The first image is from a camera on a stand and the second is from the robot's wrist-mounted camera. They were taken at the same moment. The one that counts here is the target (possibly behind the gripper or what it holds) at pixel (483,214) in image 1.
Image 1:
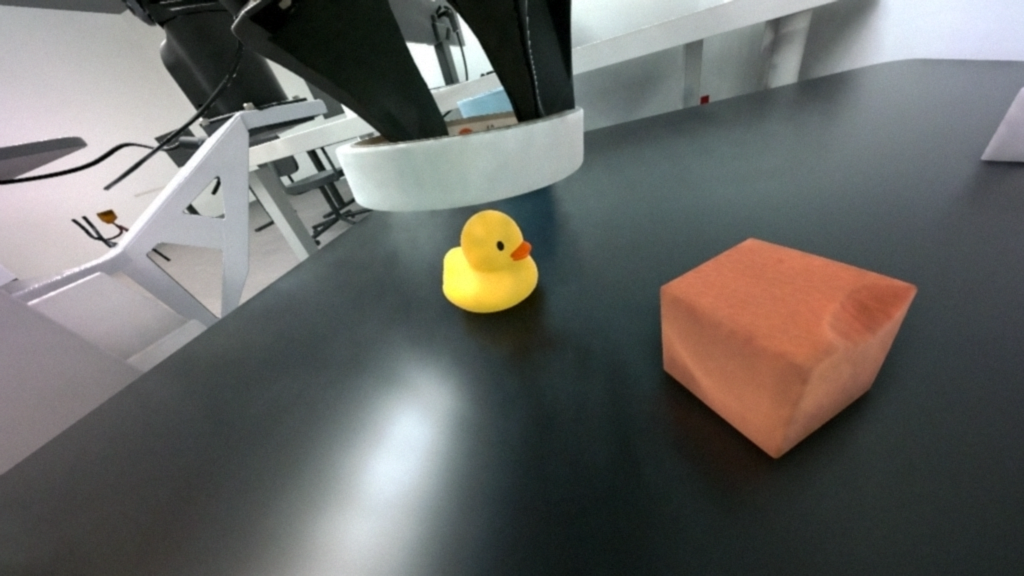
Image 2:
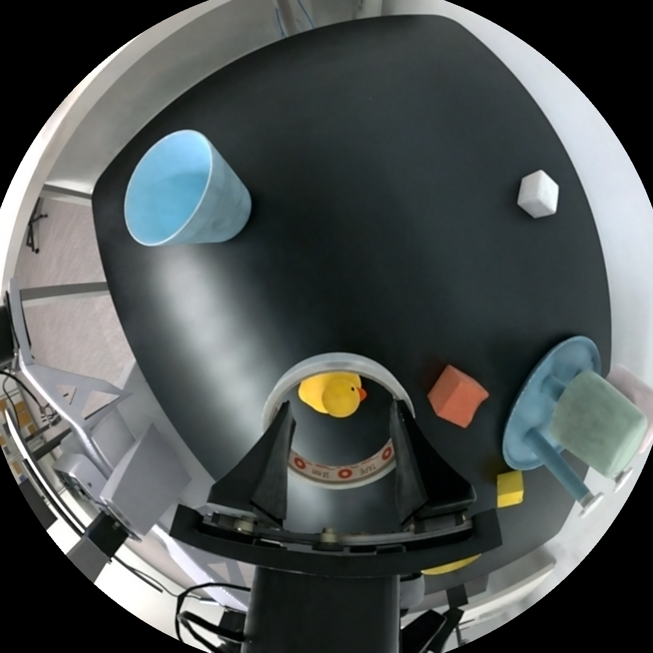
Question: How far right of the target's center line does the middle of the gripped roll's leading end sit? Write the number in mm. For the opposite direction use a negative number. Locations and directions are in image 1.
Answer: +0.5
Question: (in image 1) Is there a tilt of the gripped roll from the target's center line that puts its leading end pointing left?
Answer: yes
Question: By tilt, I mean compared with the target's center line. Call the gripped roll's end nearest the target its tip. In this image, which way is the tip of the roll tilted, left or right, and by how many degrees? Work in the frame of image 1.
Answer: Left, 6.7 degrees
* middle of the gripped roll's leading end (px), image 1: (471, 174)
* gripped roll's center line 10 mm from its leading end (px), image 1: (466, 147)
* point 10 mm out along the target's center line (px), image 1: (476, 192)
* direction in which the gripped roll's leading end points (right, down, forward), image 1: [0.13, 0.83, 0.54]
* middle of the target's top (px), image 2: (339, 407)
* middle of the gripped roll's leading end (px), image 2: (338, 420)
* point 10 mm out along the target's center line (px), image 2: (338, 415)
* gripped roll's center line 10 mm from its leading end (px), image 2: (338, 428)
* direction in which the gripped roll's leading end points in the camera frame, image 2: [0.02, -0.12, 0.99]
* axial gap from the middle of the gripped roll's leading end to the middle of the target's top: 17.5 mm
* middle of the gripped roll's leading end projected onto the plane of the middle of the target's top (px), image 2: (339, 406)
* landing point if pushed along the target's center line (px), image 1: (484, 214)
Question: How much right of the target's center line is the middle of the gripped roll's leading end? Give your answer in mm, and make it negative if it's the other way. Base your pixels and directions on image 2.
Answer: -0.1
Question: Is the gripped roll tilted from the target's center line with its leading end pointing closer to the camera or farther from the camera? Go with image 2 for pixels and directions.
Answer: farther
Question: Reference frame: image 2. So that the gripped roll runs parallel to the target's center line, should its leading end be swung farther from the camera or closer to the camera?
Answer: closer
